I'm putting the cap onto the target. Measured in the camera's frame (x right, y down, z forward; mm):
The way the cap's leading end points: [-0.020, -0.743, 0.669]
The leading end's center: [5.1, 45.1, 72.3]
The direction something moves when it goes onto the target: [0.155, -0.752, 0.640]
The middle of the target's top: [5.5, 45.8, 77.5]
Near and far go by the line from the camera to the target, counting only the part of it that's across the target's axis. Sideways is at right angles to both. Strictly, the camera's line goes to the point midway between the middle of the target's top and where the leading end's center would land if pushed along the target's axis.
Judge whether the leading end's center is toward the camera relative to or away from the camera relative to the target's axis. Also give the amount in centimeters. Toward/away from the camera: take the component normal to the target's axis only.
Toward, 0.44 cm
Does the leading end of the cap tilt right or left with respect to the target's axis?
Left
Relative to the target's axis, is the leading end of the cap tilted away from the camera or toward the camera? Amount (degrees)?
Away, 1 degree
